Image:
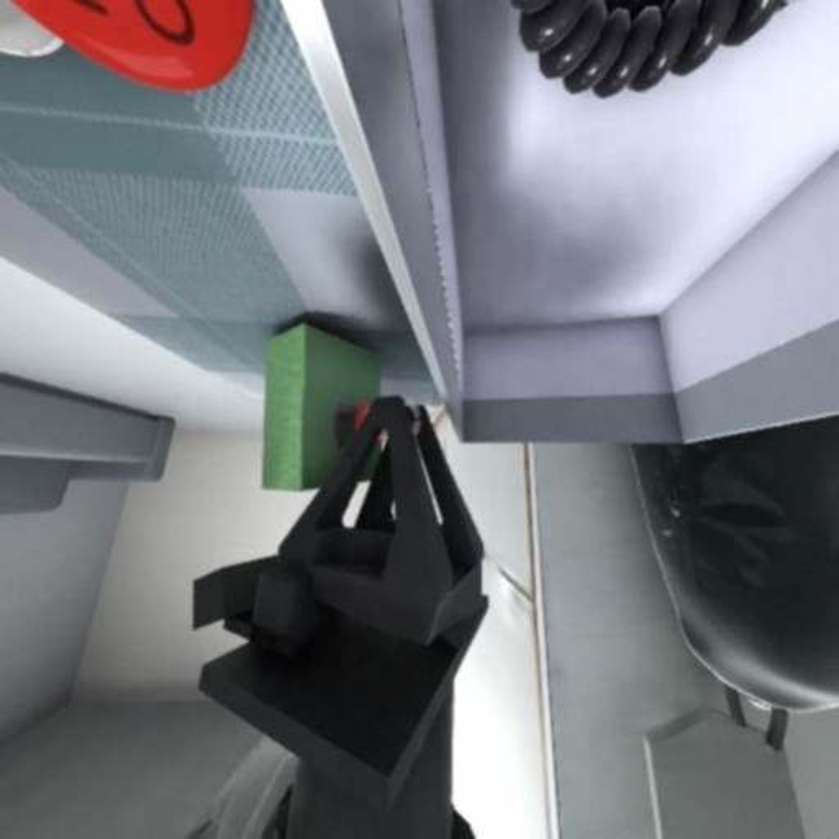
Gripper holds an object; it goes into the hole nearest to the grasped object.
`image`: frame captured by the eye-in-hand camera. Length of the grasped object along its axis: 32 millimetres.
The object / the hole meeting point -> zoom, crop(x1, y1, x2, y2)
crop(280, 330, 470, 520)
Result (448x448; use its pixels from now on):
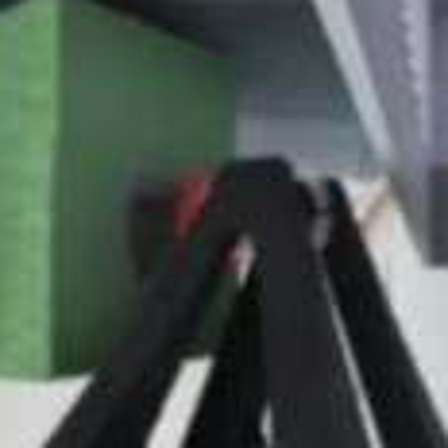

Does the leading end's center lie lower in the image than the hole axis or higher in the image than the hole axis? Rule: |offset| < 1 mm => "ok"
ok

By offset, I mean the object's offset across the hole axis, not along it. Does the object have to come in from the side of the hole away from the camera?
No

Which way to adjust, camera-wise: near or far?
Far.
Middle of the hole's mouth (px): [167, 229]
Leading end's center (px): [207, 224]
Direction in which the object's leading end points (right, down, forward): [-0.83, 0.10, 0.54]
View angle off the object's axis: 46°
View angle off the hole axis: 43°
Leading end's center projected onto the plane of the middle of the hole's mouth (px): [148, 232]
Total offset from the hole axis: 6 mm
